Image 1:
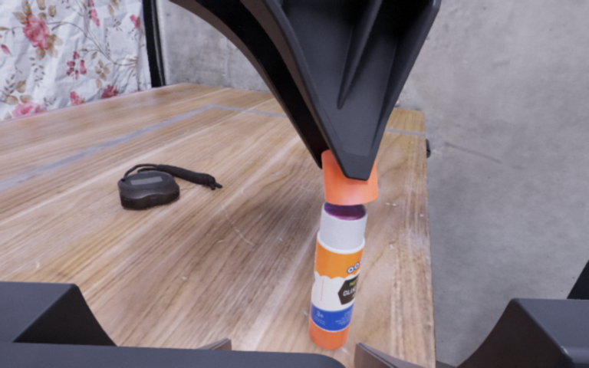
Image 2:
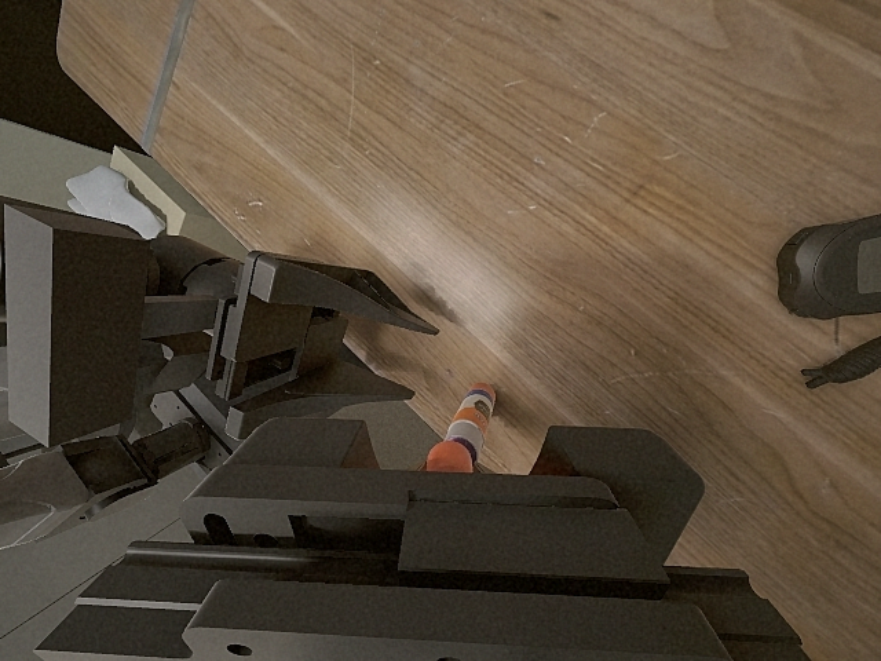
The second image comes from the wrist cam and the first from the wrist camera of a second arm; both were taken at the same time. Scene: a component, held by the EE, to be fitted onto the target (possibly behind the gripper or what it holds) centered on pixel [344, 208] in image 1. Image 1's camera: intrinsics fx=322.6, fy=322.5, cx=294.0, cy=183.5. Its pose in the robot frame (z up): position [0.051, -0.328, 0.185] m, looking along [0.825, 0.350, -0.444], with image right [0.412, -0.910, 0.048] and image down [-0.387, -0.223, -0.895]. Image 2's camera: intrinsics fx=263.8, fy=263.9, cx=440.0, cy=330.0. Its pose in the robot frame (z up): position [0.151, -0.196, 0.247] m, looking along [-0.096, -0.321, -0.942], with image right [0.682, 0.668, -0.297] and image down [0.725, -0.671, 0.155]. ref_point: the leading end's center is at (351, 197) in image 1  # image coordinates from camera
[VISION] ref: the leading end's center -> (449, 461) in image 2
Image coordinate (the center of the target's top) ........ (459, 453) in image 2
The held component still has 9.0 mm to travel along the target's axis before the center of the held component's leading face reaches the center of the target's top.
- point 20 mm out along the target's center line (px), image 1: (349, 174)
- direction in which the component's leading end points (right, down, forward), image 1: [0.11, 0.97, 0.23]
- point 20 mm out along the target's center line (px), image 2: (451, 474)
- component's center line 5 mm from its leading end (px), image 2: (449, 466)
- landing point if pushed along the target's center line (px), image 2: (453, 453)
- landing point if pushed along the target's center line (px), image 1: (349, 212)
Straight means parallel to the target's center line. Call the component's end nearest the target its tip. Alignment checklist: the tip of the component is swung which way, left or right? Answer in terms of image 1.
right
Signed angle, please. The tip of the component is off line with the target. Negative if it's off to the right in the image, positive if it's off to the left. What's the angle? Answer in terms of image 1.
-12°
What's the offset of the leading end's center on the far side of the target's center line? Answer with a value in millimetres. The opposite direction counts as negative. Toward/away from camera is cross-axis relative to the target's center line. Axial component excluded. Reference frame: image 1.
-3.2
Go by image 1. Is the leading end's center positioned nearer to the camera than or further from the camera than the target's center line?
nearer
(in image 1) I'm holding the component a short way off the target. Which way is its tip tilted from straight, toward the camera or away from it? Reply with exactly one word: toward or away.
toward
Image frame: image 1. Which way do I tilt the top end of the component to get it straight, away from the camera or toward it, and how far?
Toward the camera, 11 degrees
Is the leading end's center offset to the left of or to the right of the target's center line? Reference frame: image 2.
left
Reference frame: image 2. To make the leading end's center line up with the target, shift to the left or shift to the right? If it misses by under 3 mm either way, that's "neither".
right
